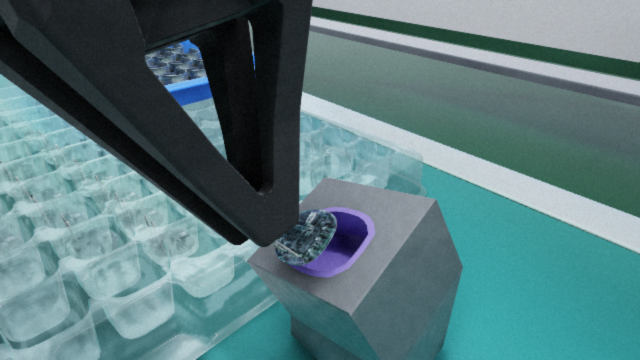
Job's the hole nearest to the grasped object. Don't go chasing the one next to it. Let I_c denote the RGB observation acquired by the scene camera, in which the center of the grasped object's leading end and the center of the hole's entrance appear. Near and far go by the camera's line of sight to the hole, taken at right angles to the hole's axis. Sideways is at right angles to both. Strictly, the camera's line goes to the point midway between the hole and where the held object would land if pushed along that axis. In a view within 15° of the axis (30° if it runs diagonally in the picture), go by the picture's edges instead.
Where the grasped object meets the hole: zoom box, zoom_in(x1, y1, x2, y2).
zoom_in(210, 160, 410, 360)
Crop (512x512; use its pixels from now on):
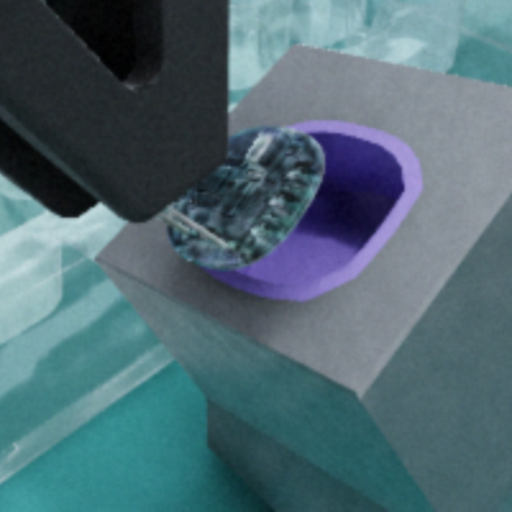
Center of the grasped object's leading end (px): [246, 196]
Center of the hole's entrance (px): [301, 202]
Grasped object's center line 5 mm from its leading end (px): [222, 172]
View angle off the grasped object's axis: 56°
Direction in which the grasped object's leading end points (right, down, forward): [0.58, 0.65, 0.49]
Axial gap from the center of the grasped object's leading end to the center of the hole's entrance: 8.1 mm
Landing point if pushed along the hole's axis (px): [273, 237]
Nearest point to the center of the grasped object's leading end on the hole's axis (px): [275, 160]
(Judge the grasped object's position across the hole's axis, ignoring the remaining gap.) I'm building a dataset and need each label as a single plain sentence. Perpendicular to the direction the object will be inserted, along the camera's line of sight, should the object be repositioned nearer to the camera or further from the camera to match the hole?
It should be repositioned further from the camera.
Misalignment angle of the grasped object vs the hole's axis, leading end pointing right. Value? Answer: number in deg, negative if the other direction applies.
10
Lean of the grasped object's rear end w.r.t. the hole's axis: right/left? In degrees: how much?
Left, 10°
